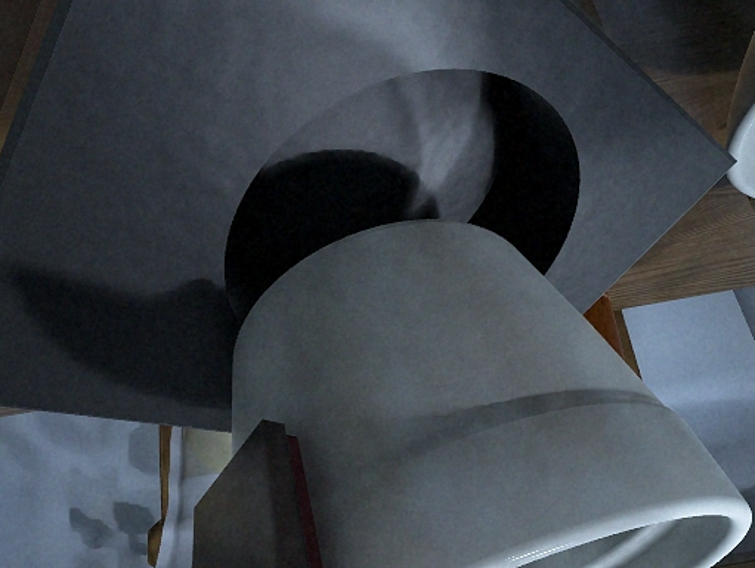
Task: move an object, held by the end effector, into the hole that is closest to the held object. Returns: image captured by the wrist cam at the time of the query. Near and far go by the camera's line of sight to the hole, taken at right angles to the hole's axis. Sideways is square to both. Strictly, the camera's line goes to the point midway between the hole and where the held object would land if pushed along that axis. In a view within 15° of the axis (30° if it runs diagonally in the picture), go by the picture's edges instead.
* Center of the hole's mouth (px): (413, 251)
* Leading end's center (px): (385, 331)
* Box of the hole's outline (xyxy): [224, 68, 579, 376]
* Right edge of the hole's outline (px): (579, 163)
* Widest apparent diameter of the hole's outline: 382 px
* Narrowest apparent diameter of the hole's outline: 273 px
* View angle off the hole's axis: 46 deg
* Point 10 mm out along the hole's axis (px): (431, 281)
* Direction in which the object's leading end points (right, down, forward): [-0.29, -0.70, 0.65]
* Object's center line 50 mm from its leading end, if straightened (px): (480, 531)
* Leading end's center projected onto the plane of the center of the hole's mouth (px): (381, 322)
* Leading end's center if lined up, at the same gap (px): (418, 260)
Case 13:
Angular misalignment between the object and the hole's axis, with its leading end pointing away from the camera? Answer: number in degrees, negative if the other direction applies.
-3
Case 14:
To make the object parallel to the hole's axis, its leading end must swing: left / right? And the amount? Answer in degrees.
Left, 3 deg
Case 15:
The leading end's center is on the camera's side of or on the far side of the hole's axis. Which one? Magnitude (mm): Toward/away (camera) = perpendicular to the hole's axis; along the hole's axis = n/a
Far side, 16 mm
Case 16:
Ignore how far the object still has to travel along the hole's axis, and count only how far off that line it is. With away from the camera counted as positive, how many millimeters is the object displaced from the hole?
16 mm
